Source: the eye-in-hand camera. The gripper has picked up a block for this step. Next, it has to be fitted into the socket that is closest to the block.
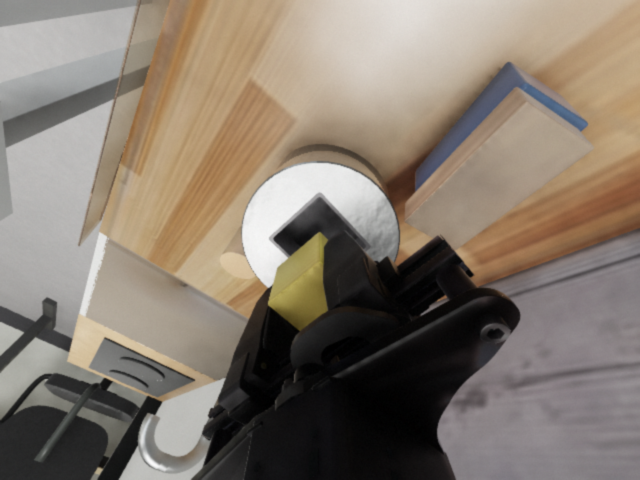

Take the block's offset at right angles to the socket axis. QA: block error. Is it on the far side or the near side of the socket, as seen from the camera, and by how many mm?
Far side, 13 mm
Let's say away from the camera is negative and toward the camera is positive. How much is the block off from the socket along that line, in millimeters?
-13 mm
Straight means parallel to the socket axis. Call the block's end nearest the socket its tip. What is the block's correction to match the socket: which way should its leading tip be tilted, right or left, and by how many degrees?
Right, 3 degrees
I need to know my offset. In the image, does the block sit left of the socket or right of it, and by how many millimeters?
Right of it, 2 mm
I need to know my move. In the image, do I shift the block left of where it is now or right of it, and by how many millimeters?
Left of it, 2 mm
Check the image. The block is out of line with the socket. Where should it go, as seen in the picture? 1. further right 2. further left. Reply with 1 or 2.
2
